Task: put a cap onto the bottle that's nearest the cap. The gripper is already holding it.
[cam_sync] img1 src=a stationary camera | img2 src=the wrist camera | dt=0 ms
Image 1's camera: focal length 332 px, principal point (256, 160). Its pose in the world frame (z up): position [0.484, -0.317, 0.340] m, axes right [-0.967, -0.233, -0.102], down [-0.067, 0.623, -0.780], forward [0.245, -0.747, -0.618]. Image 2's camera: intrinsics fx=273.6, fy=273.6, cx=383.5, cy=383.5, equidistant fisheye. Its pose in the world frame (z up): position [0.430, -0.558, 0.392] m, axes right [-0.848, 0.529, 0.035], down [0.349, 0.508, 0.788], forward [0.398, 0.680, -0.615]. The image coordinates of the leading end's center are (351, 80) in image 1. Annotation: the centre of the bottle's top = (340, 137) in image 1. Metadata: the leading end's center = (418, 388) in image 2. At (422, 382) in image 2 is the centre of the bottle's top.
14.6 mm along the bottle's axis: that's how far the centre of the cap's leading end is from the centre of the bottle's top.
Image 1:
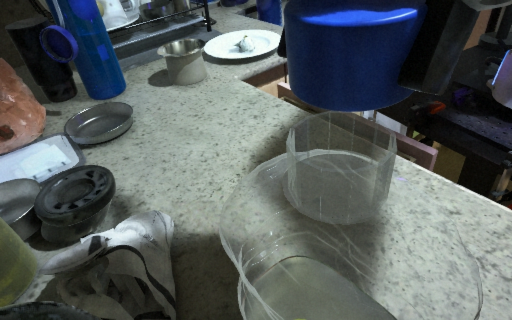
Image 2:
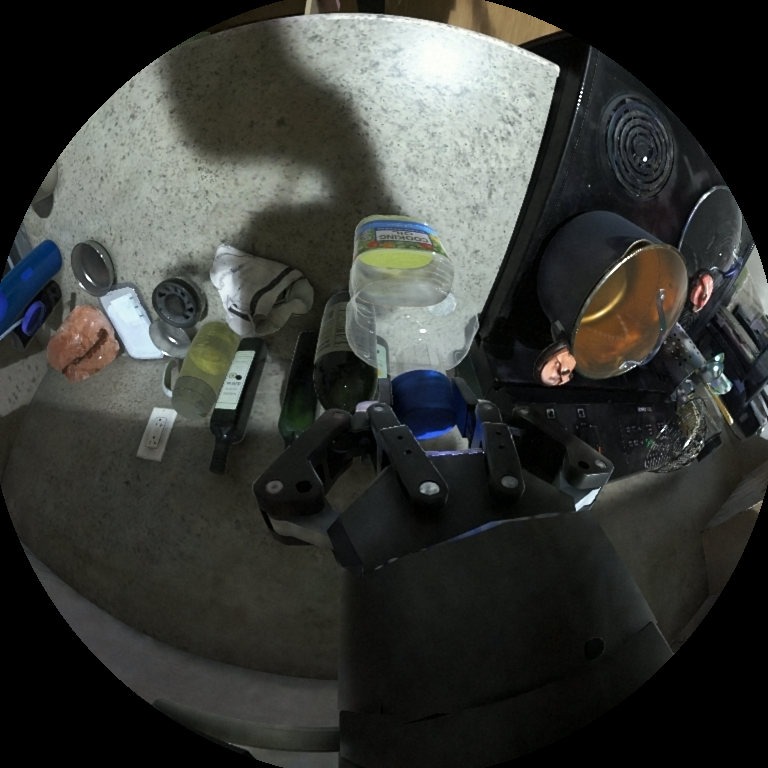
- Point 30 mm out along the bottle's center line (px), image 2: (427, 419)
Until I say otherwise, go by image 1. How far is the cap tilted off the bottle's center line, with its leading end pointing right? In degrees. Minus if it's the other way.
+2
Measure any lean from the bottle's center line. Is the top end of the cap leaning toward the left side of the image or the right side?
Left side
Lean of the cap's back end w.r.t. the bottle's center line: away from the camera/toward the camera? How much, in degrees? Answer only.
Toward, 2°
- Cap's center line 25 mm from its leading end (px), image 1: (354, 2)
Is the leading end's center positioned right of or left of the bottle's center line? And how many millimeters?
Right, 2 mm
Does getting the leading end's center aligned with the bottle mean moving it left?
Yes
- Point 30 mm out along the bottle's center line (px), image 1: (345, 50)
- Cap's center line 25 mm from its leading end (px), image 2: (422, 423)
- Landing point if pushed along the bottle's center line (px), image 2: (416, 371)
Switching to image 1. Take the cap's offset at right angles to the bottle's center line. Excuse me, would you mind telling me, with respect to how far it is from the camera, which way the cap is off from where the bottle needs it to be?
Too far from the camera
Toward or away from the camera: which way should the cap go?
Toward the camera
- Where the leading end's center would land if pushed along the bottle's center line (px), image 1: (348, 117)
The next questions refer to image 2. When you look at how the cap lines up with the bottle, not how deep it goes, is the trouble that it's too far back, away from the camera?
No
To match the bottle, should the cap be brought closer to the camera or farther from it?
Farther
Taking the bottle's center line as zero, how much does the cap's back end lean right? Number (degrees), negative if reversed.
-1
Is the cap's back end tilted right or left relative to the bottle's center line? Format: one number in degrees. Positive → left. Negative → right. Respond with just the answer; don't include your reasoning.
+1
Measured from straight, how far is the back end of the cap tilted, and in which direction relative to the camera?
2°, away from the camera
